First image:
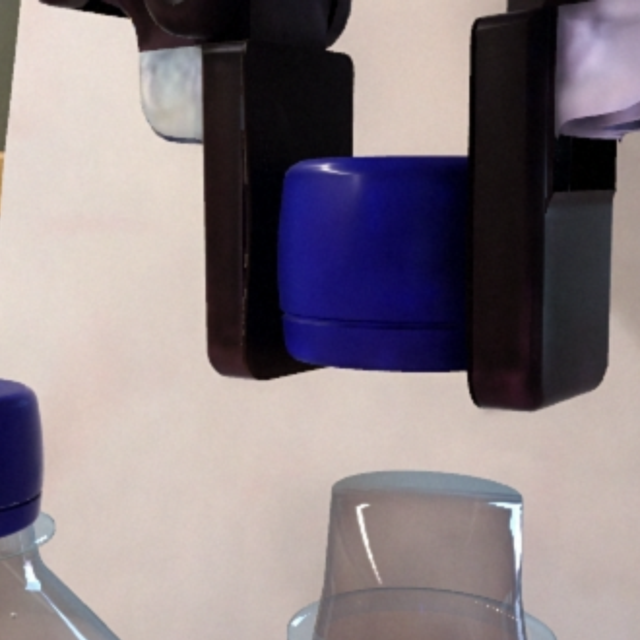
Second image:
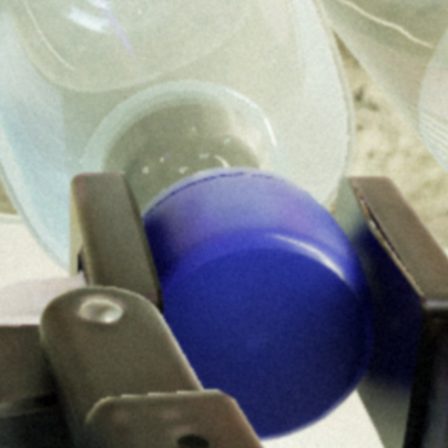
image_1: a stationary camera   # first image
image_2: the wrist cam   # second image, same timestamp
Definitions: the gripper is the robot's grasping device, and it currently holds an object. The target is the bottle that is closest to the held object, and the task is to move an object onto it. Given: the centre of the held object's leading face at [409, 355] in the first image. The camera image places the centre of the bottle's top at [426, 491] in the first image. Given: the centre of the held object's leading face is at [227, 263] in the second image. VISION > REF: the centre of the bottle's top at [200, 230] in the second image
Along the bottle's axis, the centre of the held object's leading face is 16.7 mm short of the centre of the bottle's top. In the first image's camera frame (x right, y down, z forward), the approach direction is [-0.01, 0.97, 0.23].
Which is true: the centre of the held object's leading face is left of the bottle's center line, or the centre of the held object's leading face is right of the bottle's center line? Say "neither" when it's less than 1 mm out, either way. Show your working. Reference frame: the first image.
Leading end at [409, 355], bottle at [426, 491]
Gap along the axis ≈ 16.7 mm
Pushed straight on, it lands at [403, 495]
Its miss has a component of 22.2 px left
Scale that way ≈ 8.44 px/mm
Offset = 22.2 / 8.44 = 2.6 mm
Answer: Left

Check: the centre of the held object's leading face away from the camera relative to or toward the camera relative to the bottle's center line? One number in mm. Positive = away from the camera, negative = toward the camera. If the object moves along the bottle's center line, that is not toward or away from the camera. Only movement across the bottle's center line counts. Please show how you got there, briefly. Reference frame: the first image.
The first image: leading end at [409, 355], bottle at [426, 491]
The second image: leading end at [227, 263], bottle at [200, 230]
Let g be the gap along the axis, d the offset away from the first image's camera, and s the offset to the right in the first image
s ≈ -2.6 mm
In the first image it looks 15.7 mm out along the axis: 0.97 g + 0.25 d = 15.7
In the second image it looks 5.1 mm out along the axis: 0.44 g + 0.88 d + 0.16 s = 5.1
Solving: g = 16.7 mm, d = -2.1 mm
Answer: -2.1

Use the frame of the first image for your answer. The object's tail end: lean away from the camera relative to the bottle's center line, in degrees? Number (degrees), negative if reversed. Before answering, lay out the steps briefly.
If it were straight, the object would be seen about 82° from end-on
It's seen about 83° from end-on
Its tail end leans 83 - 82 = 1° away from the camera, so its leading end points toward the camera
Answer: 1
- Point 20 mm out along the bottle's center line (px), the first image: [433, 325]
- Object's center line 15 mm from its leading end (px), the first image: [413, 222]
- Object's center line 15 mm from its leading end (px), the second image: [246, 318]
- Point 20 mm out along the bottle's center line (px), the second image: [219, 295]
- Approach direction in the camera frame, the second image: [0.01, -0.41, 0.91]
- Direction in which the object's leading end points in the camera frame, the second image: [0.01, -0.41, 0.91]
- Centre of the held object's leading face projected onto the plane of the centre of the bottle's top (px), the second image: [210, 211]

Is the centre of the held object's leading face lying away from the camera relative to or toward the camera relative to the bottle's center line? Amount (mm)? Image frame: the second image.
2.5 mm toward

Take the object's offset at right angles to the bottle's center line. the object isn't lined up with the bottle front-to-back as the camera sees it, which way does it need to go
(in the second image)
back, away from the camera
